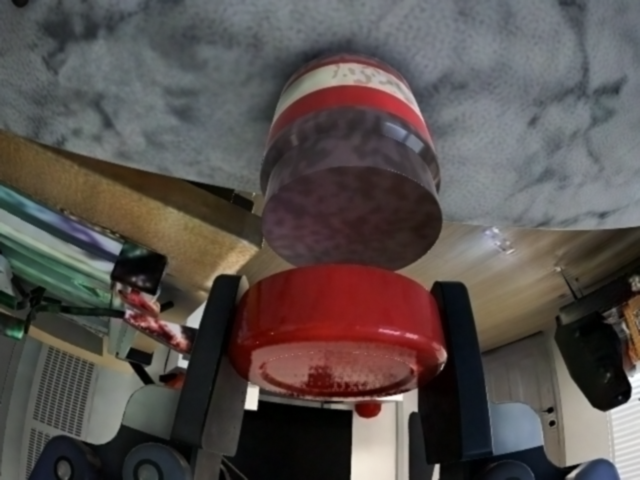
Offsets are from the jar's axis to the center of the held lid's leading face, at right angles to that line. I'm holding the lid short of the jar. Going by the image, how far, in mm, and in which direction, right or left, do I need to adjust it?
3.0 mm, right

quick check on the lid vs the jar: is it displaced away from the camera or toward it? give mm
away from the camera, 10.5 mm

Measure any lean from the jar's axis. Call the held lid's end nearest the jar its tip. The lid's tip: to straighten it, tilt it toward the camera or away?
Toward, by 6.7°.
